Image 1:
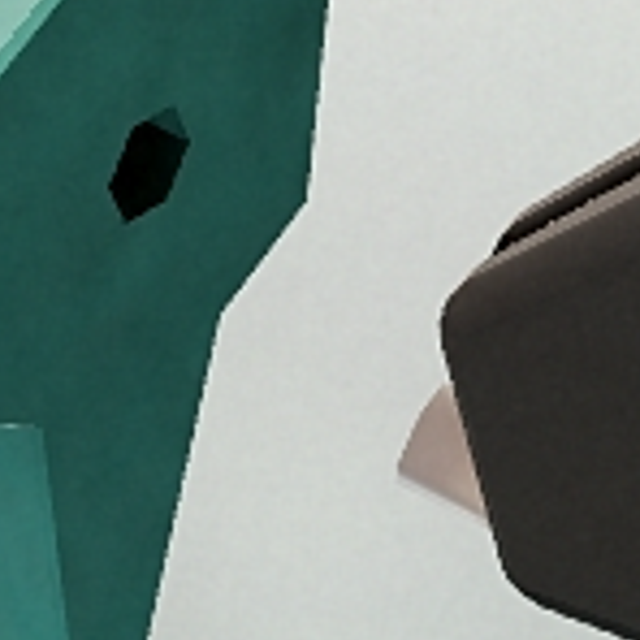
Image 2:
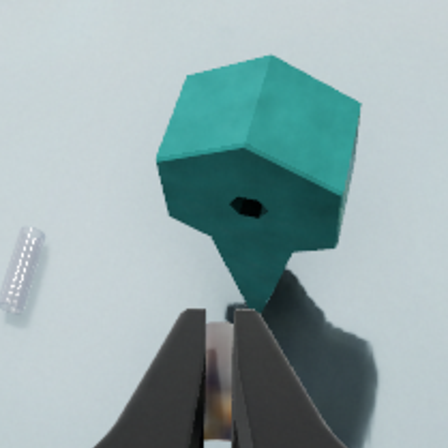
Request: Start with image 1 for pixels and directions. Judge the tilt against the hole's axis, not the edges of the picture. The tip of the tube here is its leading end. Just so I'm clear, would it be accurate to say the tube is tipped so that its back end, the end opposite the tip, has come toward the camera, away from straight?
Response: No
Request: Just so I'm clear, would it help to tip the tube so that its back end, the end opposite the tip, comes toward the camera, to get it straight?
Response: Yes
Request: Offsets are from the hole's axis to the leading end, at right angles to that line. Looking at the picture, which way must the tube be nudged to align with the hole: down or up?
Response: Up
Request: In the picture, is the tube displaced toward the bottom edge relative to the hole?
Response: Yes
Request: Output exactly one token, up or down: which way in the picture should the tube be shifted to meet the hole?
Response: up
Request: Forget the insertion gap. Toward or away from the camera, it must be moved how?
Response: Toward the camera
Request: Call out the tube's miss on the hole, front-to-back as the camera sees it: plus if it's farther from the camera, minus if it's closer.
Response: +3.9 mm
